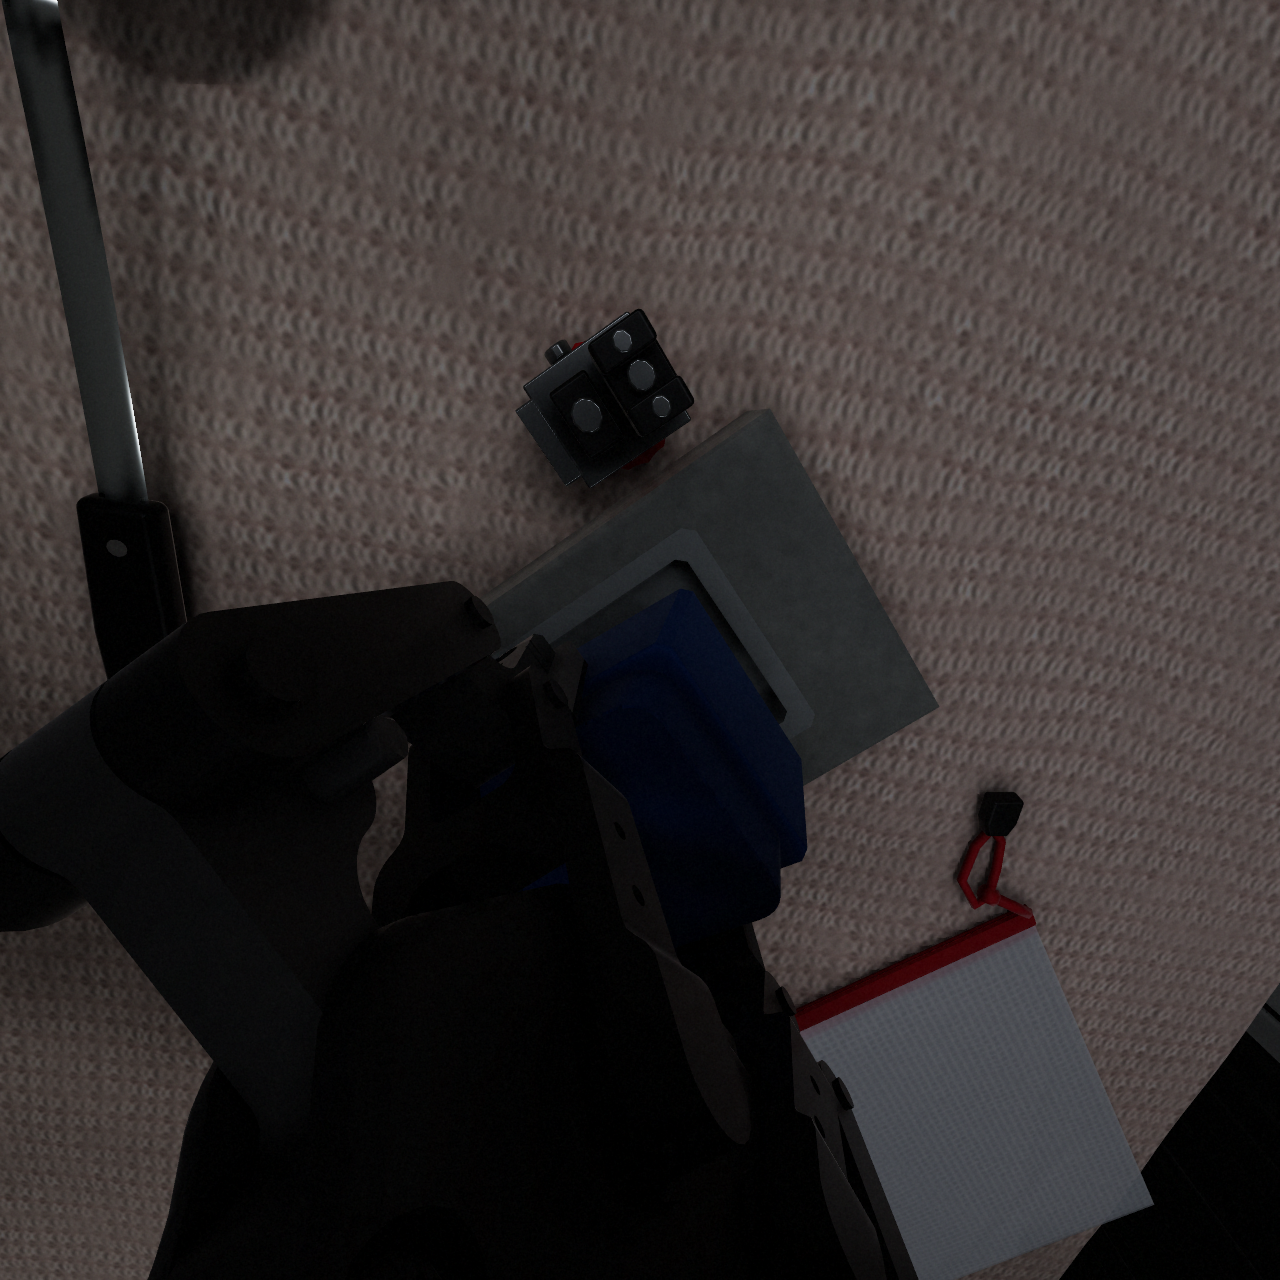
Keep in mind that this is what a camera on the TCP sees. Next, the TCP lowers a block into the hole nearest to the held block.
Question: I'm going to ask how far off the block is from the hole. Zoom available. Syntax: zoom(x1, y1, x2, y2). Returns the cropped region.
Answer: zoom(450, 500, 890, 940)
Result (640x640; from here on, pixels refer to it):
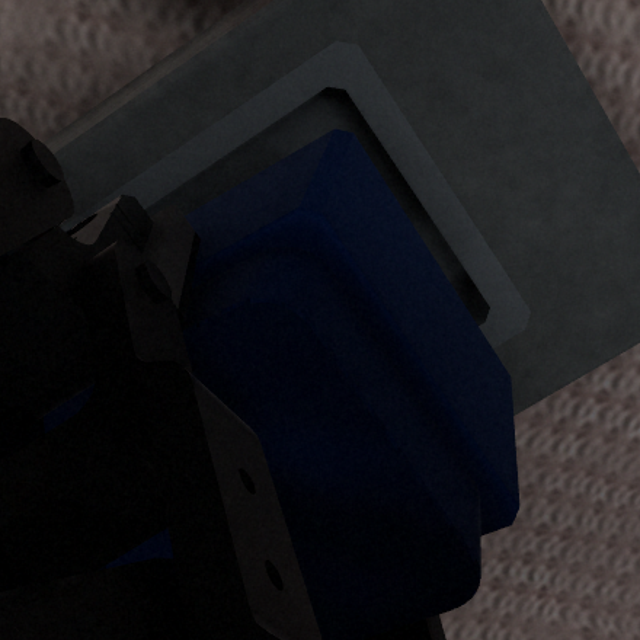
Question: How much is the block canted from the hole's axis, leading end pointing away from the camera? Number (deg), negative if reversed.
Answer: -2
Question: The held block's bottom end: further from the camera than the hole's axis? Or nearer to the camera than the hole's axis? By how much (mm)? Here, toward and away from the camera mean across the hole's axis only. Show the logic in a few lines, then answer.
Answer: Leading end at [295, 326], hole at [290, 285]
Gap along the axis ≈ 16.4 mm
Pushed straight in, it lands at [290, 290]
Its miss has a component of 4.9 px further from the camera
Scale that way ≈ 4.41 px/mm
Offset = 4.9 / 4.41 = 1.1 mm
Answer: further, 1.1 mm
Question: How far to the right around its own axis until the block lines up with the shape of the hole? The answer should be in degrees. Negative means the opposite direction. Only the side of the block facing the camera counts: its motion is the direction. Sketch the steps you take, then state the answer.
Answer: Across its leading end, its midline runs from [207, 201] to [376, 443]
Matched to the hole, that would run from [206, 201] to [377, 442]
So it's rolled about 0°
Answer: 0
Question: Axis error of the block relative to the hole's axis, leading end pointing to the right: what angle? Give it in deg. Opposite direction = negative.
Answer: 14
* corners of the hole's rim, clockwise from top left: [77, 254], [338, 79], [495, 315], [249, 464]
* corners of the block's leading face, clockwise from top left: [84, 272], [347, 120], [517, 383], [252, 495]
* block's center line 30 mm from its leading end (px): [261, 420]
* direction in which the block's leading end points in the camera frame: [0.20, -0.38, 0.91]
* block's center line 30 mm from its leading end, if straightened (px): [305, 412]
